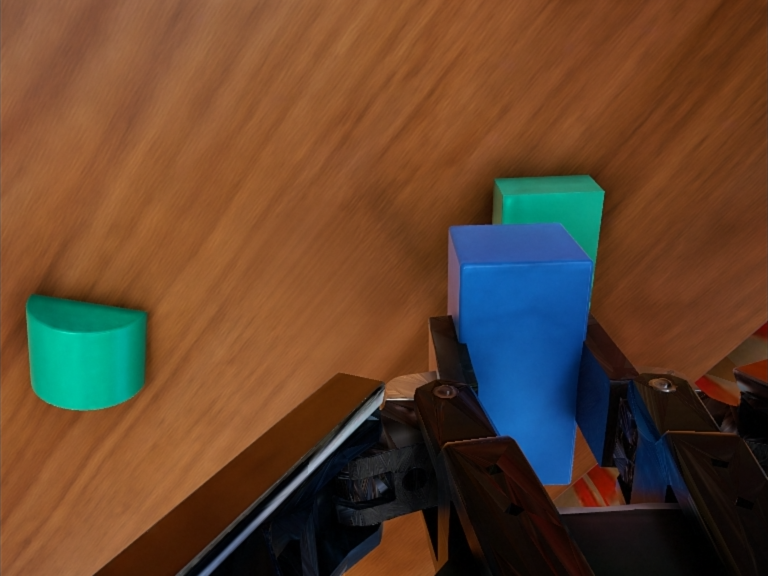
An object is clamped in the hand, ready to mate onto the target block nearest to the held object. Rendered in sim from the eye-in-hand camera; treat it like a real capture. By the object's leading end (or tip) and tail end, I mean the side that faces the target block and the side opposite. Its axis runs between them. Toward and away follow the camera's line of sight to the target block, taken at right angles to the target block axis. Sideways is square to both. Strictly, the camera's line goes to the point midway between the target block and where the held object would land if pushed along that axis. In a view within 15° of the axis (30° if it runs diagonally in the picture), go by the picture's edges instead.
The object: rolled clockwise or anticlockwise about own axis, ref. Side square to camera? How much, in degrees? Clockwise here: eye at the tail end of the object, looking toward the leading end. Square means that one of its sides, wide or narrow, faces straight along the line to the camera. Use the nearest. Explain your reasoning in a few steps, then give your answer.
Across its leading end, its midline runs from [446, 329] to [552, 326]
Square to the camera, that would run from [450, 346] to [550, 309]
So it's rolled about 22° clockwise
Final answer: 22 degrees clockwise
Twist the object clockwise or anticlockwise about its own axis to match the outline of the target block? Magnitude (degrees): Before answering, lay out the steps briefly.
Across its leading end, its midline runs from [446, 329] to [552, 326]
Matched to the target block, that would run from [446, 330] to [552, 326]
So it's rolled about 1° clockwise
Final answer: 1 degree anticlockwise
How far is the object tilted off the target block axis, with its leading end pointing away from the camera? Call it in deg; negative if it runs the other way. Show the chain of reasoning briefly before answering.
If it were straight, the object would be seen about 33° from end-on
It's seen about 27° from end-on
Its tail end leans 33 - 27 = 6° nearer to the camera, so its leading end points further from the camera
Final answer: +6
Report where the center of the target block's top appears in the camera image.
[545, 290]
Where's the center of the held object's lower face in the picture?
[499, 328]
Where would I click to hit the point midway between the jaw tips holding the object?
[506, 348]
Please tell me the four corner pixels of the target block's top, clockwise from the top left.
[502, 194], [605, 190], [582, 372], [493, 376]
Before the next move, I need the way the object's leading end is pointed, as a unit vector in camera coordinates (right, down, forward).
[-0.01, -0.38, 0.93]
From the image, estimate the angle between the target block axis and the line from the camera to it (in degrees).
32
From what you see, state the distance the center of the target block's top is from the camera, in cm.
20.0 cm
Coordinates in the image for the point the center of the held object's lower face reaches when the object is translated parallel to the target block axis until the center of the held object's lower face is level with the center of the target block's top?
[489, 296]
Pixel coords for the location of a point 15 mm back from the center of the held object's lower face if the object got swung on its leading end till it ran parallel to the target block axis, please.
[510, 359]
